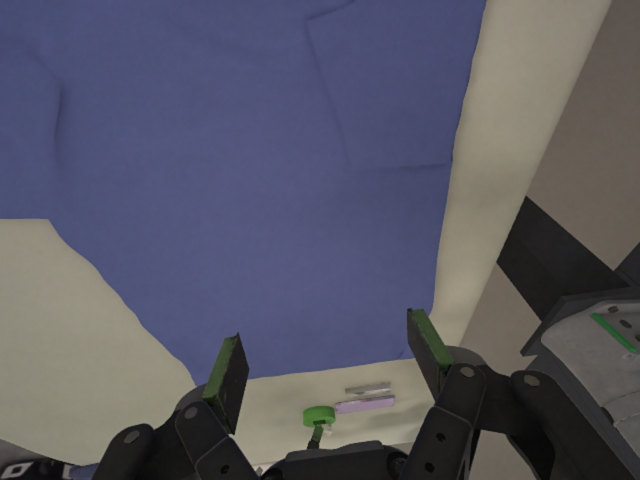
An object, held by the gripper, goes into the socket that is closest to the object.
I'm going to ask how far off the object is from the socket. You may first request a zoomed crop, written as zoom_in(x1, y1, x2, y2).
zoom_in(280, 360, 380, 460)
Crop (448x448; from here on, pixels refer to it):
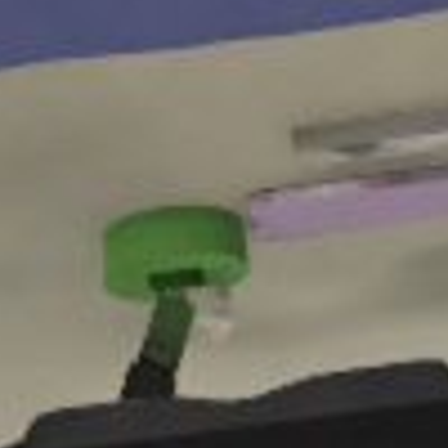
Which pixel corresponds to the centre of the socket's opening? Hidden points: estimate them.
[176, 279]
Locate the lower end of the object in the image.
[199, 295]
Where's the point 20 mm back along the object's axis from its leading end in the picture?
[204, 334]
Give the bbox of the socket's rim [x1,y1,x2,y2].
[146, 266, 205, 291]
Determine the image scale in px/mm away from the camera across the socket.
0.5
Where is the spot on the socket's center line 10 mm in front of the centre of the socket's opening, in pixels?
[178, 298]
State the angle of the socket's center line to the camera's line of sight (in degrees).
74 degrees
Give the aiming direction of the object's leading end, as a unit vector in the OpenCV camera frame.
[-0.11, -0.66, 0.74]
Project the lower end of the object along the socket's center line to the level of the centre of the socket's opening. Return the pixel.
[198, 280]
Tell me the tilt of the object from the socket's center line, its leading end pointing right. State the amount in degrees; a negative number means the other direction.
-1
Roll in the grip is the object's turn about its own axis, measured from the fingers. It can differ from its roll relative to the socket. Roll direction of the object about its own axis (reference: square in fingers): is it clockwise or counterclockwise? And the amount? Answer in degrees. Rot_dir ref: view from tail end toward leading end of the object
Hard to tell from this view: somewhere between 37 degrees clockwise and 5 degrees counterclockwise. A closer look or another angle would help.
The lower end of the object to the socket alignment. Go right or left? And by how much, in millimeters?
Unclear from this view: somewhere between 19 mm left and 7 mm left. I'd look again from closer, or from another side.
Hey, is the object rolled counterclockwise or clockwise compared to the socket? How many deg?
Hard to tell from this view: probably between 29 degrees clockwise and 13 degrees counterclockwise. A closer look or another angle would help.
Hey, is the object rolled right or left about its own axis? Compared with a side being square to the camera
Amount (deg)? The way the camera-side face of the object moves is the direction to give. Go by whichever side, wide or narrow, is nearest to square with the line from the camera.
Unclear from this view: somewhere between 3 degrees left and 39 degrees right. I'd look again from closer, or from another side.
